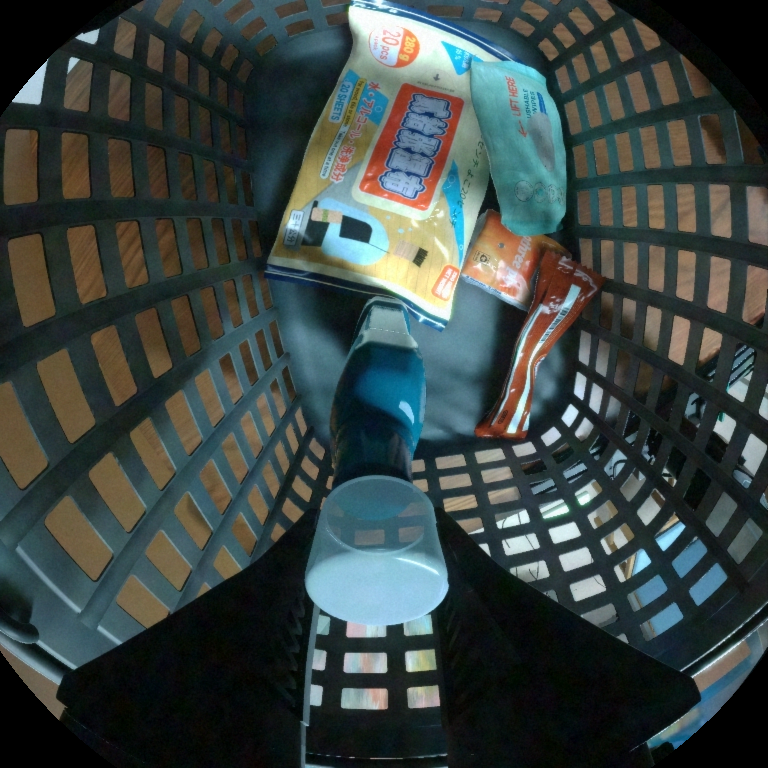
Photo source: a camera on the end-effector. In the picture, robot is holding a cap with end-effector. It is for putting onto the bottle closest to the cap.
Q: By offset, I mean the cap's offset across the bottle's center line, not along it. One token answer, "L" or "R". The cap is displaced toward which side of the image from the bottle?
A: R

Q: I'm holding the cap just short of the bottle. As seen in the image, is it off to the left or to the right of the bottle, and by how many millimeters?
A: To the right, 1.9 mm

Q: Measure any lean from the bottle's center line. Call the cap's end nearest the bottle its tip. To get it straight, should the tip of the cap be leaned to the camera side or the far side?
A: Lean it 7° to the camera side.

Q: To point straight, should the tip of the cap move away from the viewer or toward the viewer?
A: toward
